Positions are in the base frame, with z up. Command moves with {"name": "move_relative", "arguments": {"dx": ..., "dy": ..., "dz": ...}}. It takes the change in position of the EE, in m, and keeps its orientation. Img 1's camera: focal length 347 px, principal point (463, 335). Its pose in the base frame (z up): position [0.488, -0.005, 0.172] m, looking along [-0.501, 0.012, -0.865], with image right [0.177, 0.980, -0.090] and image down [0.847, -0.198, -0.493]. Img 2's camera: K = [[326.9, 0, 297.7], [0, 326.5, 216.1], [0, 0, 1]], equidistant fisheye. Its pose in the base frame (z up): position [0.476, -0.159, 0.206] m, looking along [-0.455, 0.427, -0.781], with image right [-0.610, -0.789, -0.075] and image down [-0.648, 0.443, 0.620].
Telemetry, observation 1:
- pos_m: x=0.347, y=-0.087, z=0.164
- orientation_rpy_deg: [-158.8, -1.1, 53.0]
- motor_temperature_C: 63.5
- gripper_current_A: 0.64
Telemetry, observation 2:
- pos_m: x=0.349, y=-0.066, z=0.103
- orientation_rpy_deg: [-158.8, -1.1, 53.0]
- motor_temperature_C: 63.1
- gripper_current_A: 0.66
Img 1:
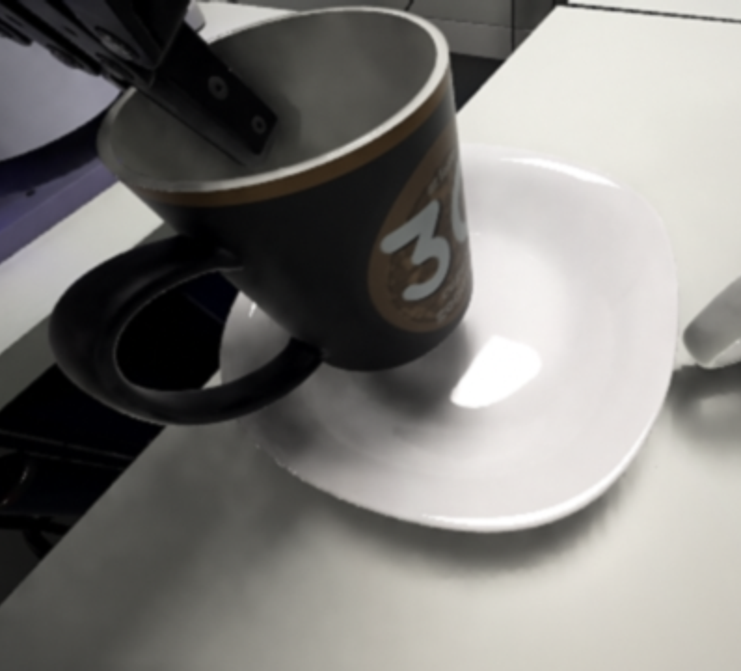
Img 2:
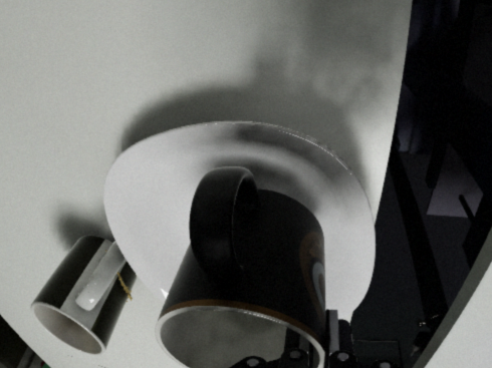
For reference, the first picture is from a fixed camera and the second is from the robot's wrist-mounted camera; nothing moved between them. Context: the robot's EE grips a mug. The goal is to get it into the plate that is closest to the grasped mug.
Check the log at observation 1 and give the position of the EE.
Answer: x=0.347, y=-0.087, z=0.164
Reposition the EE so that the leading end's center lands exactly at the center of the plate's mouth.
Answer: {"name": "move_relative", "arguments": {"dx": -0.004, "dy": 0.036, "dz": -0.004}}
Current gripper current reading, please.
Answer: 0.66 A
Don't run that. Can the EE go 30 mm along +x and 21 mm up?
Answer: {"name": "move_relative", "arguments": {"dx": 0.030, "dy": 0.000, "dz": 0.021}}
